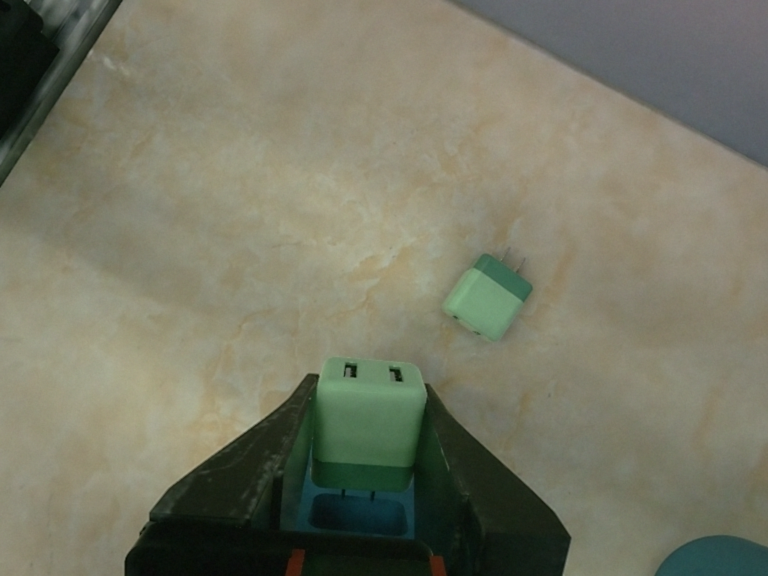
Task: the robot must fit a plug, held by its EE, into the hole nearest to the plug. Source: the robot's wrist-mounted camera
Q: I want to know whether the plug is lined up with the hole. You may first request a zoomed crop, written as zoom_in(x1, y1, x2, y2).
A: zoom_in(250, 280, 520, 550)
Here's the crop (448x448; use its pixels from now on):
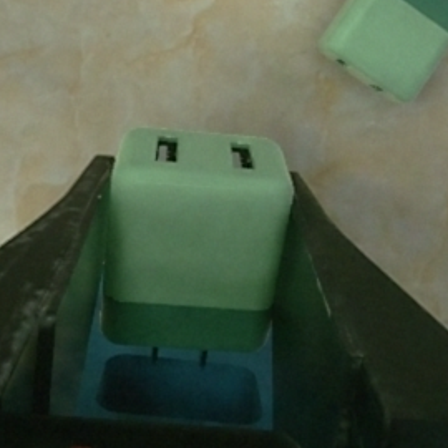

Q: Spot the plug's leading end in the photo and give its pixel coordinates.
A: (177, 362)

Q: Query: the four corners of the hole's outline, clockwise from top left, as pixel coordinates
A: (108, 352), (253, 366), (265, 426), (92, 410)

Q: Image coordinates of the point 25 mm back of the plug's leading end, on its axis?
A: (188, 282)

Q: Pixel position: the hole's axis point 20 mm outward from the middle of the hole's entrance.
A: (189, 308)

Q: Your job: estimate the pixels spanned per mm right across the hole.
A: 3.7

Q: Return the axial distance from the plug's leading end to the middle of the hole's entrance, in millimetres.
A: 6.8

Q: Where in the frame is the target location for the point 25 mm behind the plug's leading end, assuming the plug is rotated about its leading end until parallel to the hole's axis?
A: (189, 265)

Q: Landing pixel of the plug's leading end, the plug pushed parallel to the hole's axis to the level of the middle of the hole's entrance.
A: (174, 389)

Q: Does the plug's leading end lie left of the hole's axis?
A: yes

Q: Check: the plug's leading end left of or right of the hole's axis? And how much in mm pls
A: 1.5 mm left

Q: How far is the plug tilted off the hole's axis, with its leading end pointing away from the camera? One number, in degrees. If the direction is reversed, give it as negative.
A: 19

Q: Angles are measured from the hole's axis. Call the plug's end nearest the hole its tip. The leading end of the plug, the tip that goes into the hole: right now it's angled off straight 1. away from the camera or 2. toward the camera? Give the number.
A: 1

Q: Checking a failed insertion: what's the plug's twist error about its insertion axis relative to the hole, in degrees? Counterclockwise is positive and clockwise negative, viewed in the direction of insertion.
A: 2°

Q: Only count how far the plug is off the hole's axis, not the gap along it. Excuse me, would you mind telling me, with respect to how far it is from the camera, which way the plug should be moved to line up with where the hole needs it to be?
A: Farther from the camera

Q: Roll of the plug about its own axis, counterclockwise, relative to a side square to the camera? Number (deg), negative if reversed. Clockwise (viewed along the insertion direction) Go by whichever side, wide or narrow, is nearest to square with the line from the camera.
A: 5

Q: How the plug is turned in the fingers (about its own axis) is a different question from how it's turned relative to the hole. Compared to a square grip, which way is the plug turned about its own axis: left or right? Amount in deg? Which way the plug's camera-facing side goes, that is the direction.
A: 1 degree right

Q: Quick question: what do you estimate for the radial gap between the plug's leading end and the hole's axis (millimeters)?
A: 2.4
